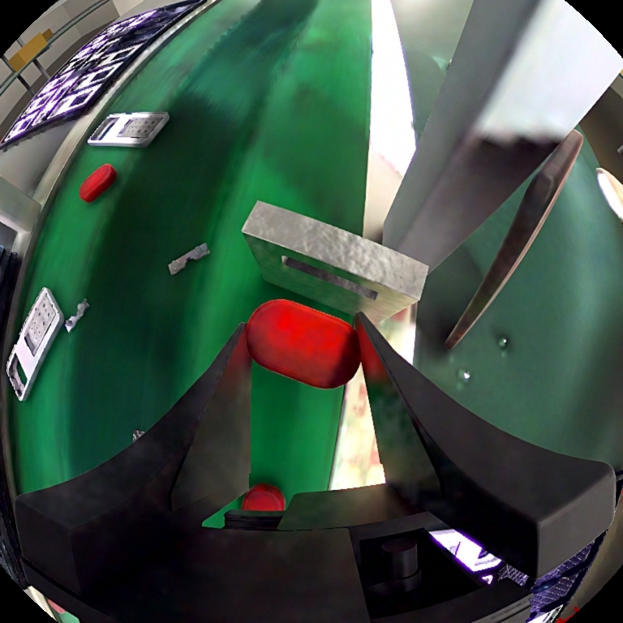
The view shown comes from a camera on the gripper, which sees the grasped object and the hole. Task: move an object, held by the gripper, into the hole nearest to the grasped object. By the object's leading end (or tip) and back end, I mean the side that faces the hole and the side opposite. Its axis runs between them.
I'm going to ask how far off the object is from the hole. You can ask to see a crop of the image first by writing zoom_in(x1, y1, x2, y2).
zoom_in(210, 200, 460, 450)
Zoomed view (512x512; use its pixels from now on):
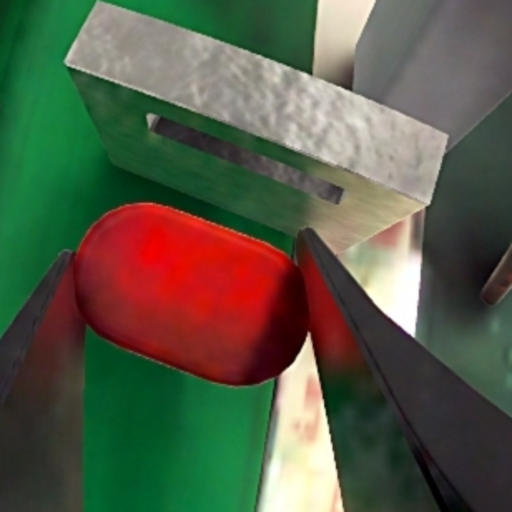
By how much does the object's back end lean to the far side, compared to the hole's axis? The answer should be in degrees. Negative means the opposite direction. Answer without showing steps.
0
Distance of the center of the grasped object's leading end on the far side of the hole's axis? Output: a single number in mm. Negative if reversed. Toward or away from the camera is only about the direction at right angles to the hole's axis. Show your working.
Leading end at (216, 227), hole at (246, 159)
Gap along the axis ≈ 23.9 mm
Pushed straight in, it lands at (253, 138)
Its miss has a component of 21.9 px to the near side
Scale that way ≈ 1.25 px/mm
Offset = 21.9 / 1.25 = 17.5 mm
Final answer: -17.5
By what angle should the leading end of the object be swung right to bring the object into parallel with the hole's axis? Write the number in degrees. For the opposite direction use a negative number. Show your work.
Leading end at (216, 227)
30 mm back along its center line: (171, 348)
If it were straight, that would be at (168, 347)
The difference has a component of 3.3 px right
At about 4.37 px/mm, that's 3.3 / 4.37 = 0.8 mm
Its back end leans asin(0.8 / 30) = 2° that way, so its leading end points left
Final answer: 2
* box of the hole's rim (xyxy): [146, 115, 347, 203]
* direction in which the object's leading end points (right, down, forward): [0.35, -0.92, 0.17]
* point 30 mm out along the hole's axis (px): (205, 260)
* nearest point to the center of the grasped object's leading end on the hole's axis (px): (213, 239)
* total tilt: 1 degree
